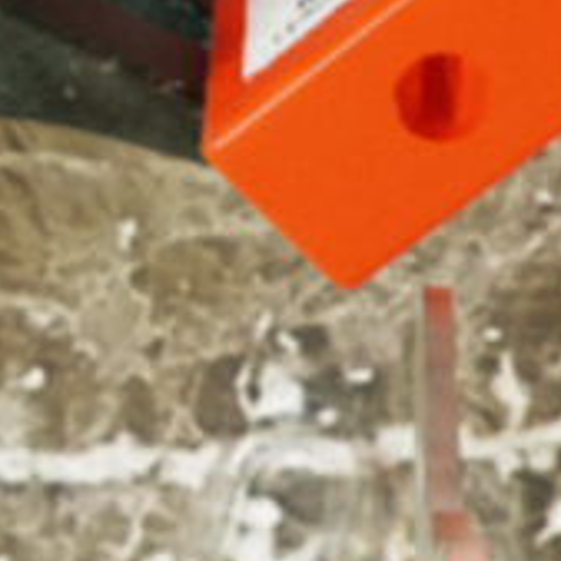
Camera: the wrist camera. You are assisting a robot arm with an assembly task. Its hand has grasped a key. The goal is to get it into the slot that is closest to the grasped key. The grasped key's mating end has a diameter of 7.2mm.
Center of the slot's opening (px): [442, 97]
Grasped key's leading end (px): [432, 307]
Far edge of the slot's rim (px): [448, 141]
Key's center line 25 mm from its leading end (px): [438, 540]
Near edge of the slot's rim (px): [435, 53]
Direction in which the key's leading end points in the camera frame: [0.03, -0.44, 0.90]
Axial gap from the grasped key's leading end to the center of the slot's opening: 29 mm
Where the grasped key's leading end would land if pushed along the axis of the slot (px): [408, 124]
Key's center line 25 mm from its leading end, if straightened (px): [463, 539]

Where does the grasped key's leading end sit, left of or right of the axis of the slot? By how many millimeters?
Left, 3 mm

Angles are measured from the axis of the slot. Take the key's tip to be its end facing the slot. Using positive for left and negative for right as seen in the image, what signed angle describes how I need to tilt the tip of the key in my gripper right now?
3°

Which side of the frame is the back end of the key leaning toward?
Left

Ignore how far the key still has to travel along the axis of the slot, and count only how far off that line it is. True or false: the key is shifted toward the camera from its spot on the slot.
False
